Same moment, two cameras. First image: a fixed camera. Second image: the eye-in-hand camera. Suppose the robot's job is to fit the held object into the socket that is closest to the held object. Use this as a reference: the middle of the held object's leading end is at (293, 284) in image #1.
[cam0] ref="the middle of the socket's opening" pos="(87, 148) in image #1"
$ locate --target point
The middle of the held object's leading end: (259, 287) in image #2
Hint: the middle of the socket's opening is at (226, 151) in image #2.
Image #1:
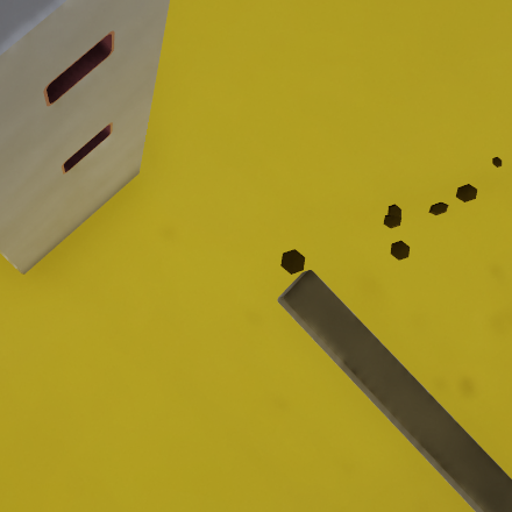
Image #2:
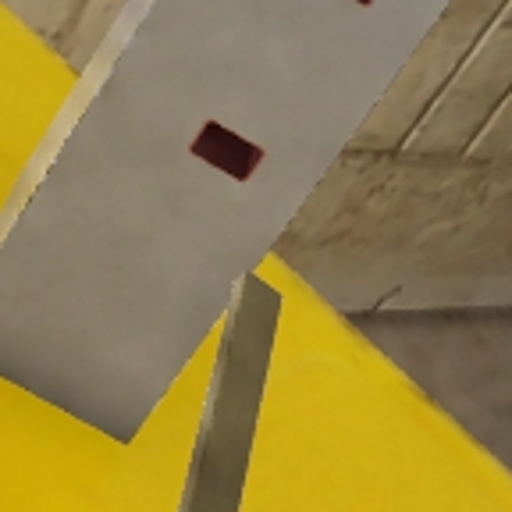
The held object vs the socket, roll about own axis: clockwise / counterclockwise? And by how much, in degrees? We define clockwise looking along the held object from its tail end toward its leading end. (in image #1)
Clockwise, 9°

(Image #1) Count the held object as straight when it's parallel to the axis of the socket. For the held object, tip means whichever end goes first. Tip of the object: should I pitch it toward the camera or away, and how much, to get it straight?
Away, 5°

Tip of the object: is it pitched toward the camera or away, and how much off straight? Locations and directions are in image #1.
Toward, 5°

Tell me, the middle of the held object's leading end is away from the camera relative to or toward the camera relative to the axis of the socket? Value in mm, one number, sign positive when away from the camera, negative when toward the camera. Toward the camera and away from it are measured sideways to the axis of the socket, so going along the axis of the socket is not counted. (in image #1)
-2
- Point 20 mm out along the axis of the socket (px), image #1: (177, 246)
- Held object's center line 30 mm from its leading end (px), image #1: (448, 447)
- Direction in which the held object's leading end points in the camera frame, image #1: [-0.68, -0.73, 0.11]
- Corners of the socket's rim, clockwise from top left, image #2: (209, 119), (265, 151), (243, 182), (188, 150)
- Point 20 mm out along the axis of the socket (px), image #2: (208, 219)
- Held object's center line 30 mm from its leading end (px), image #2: (223, 444)
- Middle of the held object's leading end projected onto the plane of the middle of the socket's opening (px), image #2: (285, 159)
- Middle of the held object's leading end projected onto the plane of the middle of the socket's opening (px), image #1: (126, 108)
